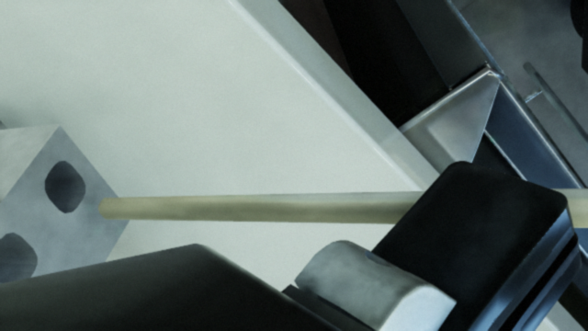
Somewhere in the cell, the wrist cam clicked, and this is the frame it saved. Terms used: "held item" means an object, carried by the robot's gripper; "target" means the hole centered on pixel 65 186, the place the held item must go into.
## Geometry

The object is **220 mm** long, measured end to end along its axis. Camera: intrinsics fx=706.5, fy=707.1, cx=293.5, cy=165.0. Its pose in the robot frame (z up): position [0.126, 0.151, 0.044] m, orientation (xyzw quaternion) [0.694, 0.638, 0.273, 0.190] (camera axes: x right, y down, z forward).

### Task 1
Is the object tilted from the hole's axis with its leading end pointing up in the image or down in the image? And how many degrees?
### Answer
1 degree up

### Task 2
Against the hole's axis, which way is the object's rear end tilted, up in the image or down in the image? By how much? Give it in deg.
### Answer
1 degree down

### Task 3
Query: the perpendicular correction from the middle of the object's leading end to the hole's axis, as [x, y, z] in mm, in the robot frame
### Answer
[-7.4, -3.0, 0.2]

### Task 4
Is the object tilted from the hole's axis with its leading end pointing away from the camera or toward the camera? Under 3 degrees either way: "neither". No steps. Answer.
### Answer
neither

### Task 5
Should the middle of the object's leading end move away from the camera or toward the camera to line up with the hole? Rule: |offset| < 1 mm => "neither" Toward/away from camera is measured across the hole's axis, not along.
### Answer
Toward

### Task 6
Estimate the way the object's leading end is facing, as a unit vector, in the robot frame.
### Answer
[0.30, -0.82, -0.49]

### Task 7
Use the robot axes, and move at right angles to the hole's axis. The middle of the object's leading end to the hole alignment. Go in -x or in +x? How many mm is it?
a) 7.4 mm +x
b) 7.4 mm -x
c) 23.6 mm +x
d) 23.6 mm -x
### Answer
b

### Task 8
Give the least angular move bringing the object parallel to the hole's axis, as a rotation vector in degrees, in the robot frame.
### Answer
[0, -1, 1]

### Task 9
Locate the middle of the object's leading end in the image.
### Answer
[106, 208]

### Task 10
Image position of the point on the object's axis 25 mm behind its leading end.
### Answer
[193, 208]

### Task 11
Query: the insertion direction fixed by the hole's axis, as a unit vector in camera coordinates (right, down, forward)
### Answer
[-0.87, 0.04, 0.50]

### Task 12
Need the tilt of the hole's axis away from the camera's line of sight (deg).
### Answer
42

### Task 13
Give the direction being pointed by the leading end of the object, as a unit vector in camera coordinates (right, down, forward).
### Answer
[-0.87, 0.03, 0.49]

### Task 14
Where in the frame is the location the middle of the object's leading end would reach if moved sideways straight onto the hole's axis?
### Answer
[86, 186]

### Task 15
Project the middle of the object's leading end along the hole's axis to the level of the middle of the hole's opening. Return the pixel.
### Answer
[86, 208]
